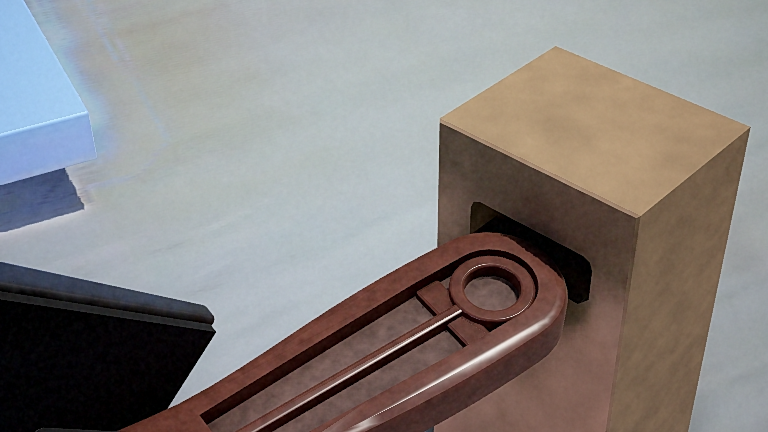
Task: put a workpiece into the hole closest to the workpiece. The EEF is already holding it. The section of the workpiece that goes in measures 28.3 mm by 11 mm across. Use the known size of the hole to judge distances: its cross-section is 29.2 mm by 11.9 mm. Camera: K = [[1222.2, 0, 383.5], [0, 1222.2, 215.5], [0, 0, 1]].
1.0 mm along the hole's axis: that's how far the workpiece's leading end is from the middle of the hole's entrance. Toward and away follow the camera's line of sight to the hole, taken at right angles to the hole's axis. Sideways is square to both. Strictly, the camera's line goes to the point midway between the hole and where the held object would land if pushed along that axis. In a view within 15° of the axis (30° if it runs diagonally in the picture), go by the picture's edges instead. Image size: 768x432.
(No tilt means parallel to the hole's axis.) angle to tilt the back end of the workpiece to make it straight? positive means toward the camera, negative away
+10°
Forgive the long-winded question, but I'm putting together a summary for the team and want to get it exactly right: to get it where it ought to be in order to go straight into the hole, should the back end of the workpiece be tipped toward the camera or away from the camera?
Toward
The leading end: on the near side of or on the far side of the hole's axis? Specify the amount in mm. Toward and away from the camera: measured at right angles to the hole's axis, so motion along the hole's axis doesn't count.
3 mm to the near side
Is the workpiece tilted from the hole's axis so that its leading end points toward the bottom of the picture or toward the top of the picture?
down
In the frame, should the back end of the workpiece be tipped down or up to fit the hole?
down
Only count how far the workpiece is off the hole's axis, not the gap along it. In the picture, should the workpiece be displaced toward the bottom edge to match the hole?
No
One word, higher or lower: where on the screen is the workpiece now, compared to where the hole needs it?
lower
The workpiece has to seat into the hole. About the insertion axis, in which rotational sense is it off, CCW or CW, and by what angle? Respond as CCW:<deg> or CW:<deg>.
CW:7
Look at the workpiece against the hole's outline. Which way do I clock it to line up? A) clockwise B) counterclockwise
B
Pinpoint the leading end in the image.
(547, 268)
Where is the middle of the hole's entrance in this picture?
(528, 252)
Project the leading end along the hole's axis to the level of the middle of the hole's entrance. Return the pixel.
(550, 266)
